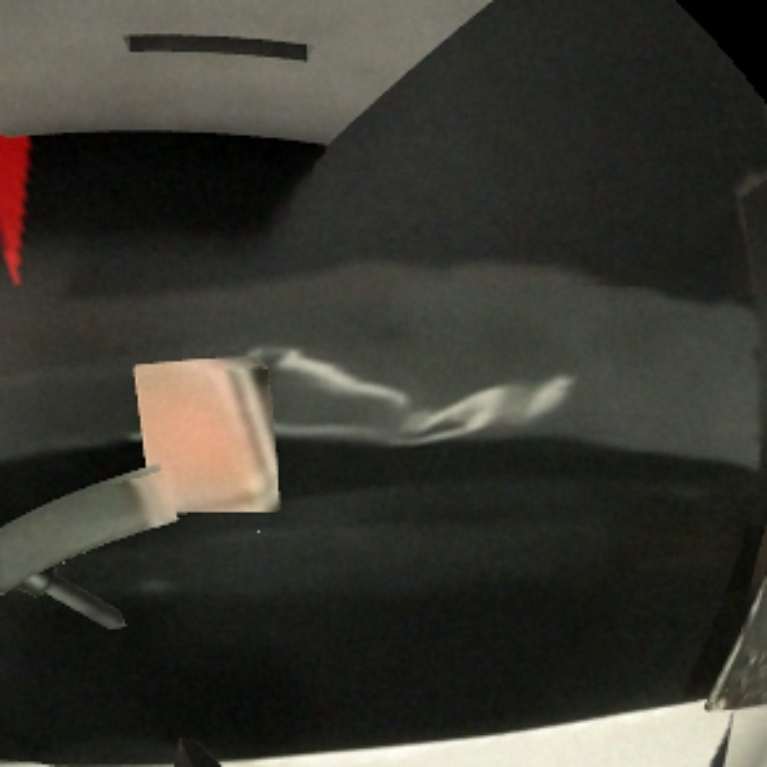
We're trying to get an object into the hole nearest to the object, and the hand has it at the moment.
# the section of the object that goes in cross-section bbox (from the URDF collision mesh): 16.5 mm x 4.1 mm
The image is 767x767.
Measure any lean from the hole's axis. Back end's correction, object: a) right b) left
a
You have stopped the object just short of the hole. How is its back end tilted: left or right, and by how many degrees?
Left, 1.6°
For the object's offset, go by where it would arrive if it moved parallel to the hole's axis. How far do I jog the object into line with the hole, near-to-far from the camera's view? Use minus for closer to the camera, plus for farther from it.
-4 mm
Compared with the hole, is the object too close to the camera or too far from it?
Too far
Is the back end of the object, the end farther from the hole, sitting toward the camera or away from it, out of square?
Away from it
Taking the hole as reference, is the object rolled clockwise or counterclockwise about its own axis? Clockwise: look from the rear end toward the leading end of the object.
Clockwise
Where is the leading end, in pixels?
(211, 357)
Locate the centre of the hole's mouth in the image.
(218, 45)
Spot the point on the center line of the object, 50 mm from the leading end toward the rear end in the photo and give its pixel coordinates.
(173, 679)
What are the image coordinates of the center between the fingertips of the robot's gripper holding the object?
(53, 761)
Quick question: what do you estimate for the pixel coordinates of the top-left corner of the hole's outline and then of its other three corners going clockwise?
(121, 35), (315, 45), (307, 61), (128, 51)
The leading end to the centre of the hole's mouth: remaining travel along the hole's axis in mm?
34 mm
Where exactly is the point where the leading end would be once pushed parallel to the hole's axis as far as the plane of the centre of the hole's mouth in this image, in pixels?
(215, 57)
